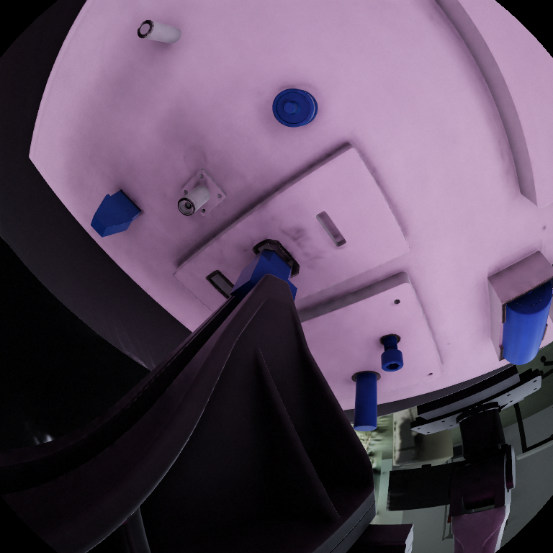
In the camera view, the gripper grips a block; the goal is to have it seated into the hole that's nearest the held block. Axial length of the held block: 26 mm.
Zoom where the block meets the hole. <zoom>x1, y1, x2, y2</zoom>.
<zoom>240, 210, 340, 310</zoom>
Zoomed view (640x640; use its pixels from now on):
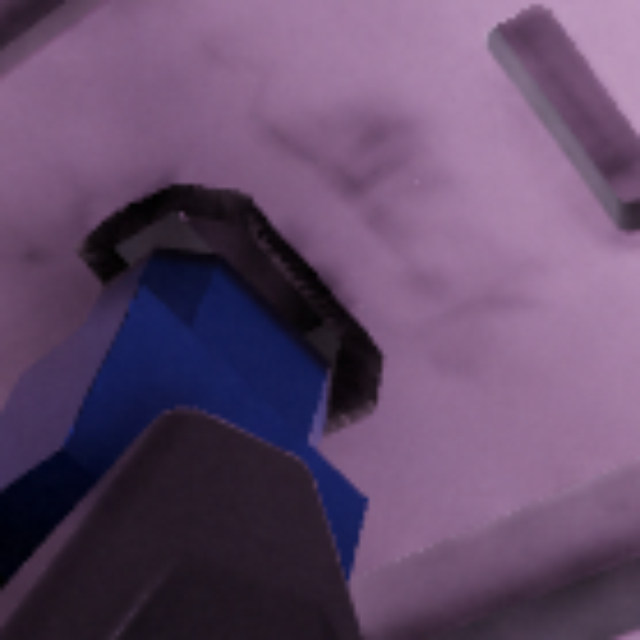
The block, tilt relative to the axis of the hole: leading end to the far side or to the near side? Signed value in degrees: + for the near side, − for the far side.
0
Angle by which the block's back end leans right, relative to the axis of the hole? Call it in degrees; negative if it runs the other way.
-1
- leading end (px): (232, 339)
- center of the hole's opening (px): (239, 312)
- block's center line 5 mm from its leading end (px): (215, 382)
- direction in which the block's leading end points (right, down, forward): [0.22, -0.62, 0.75]
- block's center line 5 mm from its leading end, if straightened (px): (216, 383)
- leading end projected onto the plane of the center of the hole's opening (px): (240, 315)
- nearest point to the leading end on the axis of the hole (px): (231, 336)
